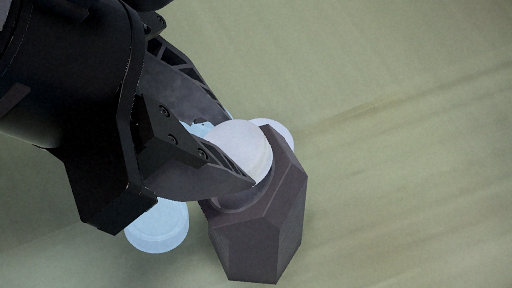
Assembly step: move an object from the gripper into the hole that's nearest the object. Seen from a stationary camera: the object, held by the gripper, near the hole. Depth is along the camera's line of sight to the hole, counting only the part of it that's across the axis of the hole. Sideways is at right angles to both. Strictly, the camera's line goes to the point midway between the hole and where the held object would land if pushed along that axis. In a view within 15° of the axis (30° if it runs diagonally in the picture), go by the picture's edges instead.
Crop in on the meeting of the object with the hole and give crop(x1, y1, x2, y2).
crop(170, 80, 350, 260)
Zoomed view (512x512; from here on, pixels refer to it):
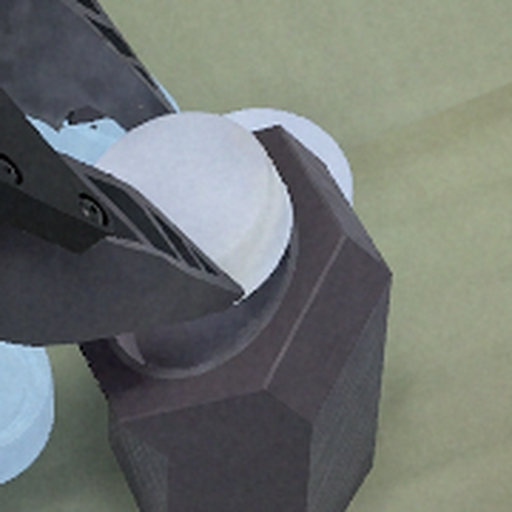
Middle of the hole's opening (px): (197, 270)
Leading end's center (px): (196, 234)
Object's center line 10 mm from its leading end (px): (176, 200)
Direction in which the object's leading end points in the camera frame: [0.30, 0.55, 0.78]
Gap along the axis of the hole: 5 mm
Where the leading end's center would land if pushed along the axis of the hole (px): (213, 248)
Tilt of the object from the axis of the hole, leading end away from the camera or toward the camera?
Away
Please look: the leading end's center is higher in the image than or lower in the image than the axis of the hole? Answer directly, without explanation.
Higher
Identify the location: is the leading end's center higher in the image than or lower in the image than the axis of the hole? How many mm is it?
Higher, 4 mm
